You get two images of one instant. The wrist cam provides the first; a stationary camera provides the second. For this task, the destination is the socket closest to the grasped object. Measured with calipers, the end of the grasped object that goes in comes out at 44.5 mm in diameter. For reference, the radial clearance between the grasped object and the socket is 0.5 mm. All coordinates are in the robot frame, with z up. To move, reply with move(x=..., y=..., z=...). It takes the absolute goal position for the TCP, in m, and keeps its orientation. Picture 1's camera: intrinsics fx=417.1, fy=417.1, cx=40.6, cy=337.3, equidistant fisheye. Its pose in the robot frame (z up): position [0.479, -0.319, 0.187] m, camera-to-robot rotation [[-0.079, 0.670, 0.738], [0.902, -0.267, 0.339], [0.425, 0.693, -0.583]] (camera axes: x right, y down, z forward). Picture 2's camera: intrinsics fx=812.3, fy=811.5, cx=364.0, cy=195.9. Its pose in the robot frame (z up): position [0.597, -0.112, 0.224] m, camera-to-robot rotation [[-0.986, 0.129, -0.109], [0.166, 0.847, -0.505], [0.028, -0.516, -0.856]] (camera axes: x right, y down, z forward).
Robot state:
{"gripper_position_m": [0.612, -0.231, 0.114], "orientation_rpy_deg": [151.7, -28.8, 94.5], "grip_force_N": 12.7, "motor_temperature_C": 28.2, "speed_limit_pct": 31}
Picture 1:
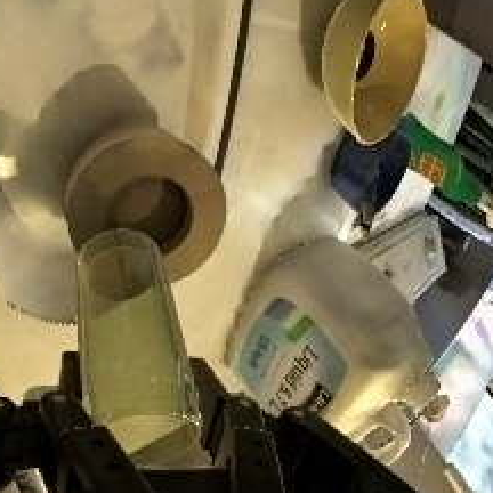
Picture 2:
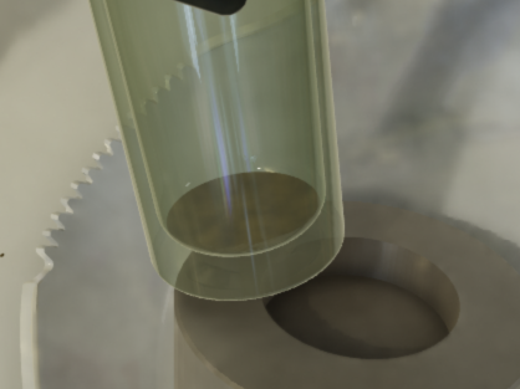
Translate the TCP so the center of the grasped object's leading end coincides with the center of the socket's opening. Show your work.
Now at [0.612, -0.231, 0.114]
Move by [-0.024, 0.015, -0.002]
x: 0.612 - 0.024 = 0.588
y: -0.231 + 0.015 = -0.216
z: 0.114 - 0.002 = 0.112
=> move(x=0.588, y=-0.216, z=0.112)
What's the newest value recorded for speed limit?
31%
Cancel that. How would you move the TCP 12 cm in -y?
move(x=0.612, y=-0.351, z=0.114)
